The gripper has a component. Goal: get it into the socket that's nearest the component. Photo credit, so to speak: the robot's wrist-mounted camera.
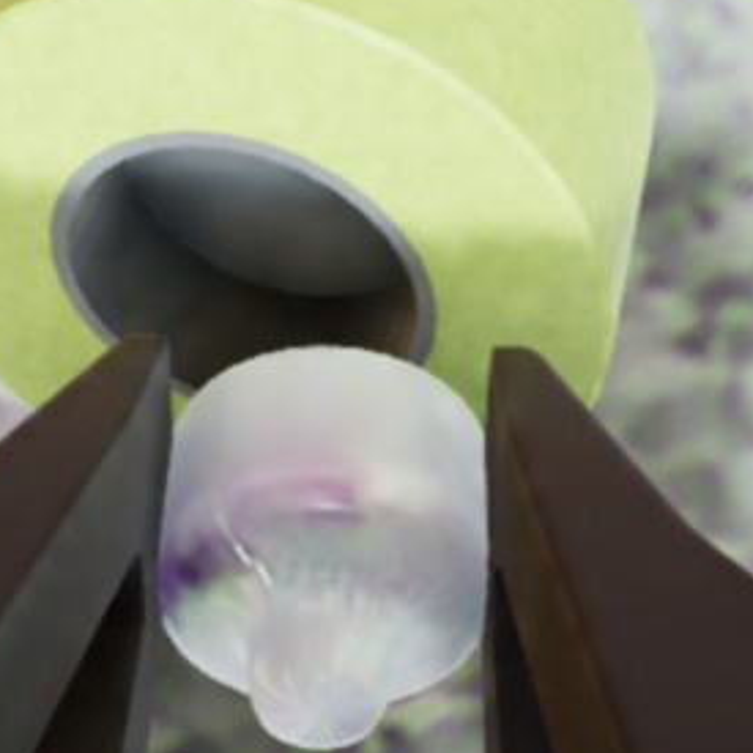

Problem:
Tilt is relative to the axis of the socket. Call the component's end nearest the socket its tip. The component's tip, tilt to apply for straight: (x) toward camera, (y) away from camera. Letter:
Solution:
x
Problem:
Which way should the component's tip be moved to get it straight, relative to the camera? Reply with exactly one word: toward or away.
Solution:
toward
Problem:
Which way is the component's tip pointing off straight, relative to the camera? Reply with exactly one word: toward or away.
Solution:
away
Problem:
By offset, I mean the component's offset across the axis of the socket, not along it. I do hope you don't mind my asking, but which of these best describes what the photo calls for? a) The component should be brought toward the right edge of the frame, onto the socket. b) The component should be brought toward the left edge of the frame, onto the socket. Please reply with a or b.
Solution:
b
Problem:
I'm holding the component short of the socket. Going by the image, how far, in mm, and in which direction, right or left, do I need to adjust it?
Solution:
10.4 mm, left
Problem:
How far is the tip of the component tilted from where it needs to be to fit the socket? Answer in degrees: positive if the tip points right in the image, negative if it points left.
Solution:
-11.1°
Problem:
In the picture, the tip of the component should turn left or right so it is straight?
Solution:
right
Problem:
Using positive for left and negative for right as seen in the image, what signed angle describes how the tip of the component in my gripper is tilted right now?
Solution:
11.1°
